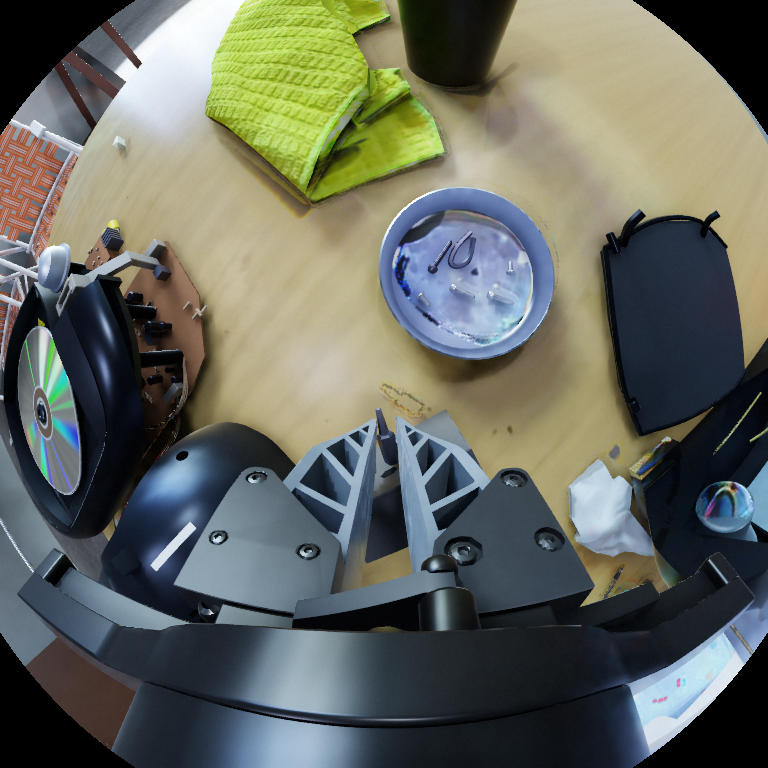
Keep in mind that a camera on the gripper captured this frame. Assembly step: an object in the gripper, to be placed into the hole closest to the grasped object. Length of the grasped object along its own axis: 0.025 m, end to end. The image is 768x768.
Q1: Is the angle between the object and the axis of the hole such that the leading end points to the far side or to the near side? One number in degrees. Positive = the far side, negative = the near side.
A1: +16

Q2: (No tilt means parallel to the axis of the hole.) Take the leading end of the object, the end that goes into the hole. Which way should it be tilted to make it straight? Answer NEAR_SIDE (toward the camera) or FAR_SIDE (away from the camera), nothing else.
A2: NEAR_SIDE

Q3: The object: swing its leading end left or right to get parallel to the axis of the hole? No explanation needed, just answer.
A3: Right

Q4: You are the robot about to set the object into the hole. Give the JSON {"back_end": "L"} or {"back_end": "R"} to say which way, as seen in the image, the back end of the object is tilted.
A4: {"back_end": "R"}

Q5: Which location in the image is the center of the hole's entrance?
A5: (389, 472)

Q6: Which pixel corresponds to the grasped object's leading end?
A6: (393, 461)

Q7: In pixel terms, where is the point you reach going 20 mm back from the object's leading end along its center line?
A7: (379, 419)

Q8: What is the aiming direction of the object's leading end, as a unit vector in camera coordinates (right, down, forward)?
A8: [0.28, 0.91, 0.31]

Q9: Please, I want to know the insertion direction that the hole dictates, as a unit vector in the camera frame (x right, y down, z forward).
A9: [0.50, 0.86, 0.07]

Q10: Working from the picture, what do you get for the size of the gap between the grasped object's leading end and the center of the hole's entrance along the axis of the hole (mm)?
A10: 2.4 mm

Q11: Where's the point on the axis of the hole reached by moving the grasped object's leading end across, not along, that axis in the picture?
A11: (386, 467)

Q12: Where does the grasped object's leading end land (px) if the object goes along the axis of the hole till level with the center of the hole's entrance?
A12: (396, 466)

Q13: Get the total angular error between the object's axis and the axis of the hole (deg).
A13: 19°
